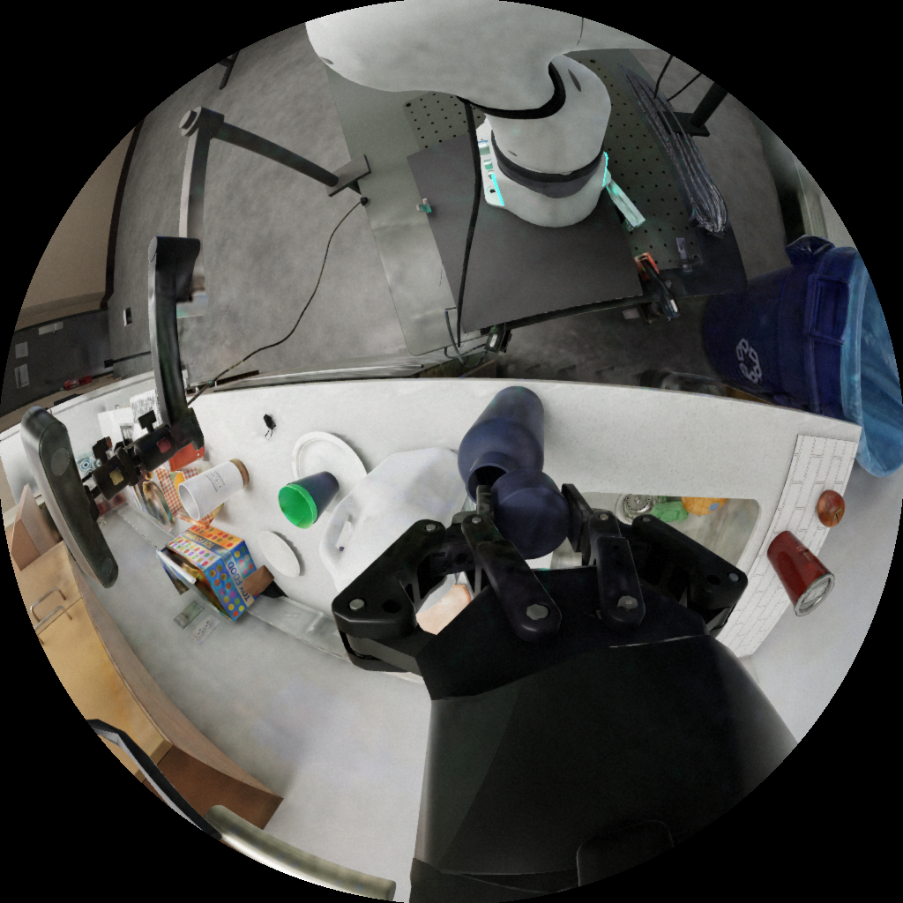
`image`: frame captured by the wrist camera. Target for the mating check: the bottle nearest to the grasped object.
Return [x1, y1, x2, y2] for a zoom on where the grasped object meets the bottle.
[430, 400, 630, 600]
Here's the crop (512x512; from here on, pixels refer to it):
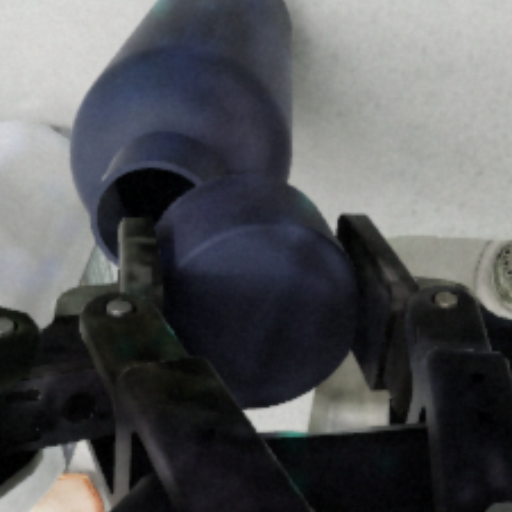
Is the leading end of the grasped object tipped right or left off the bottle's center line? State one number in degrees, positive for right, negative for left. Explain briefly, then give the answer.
Leading end at (238, 261)
20 mm back along its center line: (253, 305)
If it were straight, that would be at (230, 311)
The difference has a component of 20.1 px right
At about 4.93 px/mm, that's 20.1 / 4.93 = 4.1 mm
Its back end leans asin(4.1 / 20) = 12° that way, so its leading end points left
Answer: -12
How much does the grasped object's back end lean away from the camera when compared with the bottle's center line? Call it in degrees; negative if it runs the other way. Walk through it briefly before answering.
Leading end at (238, 261)
20 mm back along its center line: (253, 305)
If it were straight, that would be at (230, 311)
The difference has a component of 9.8 px closer to the camera
At about 4.18 px/mm, that's 9.8 / 4.18 = 2.3 mm
Its back end leans asin(2.3 / 20) = 7° that way, so its leading end points farther from the camera
Answer: -7
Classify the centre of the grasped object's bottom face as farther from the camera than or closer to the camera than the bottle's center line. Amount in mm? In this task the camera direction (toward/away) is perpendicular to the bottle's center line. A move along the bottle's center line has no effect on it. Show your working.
Leading end at (238, 261), bottle at (155, 223)
Gap along the axis ≈ 33.3 mm
Pushed straight on, it lands at (248, 197)
Its miss has a component of 47.7 px closer to the camera
Scale that way ≈ 3.38 px/mm
Offset = 47.7 / 3.38 = 14.1 mm
Answer: 14.1 mm closer
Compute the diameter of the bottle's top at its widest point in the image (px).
135
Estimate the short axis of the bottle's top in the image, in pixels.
118
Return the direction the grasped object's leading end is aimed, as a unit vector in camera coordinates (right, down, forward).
[0.06, -0.29, 0.96]
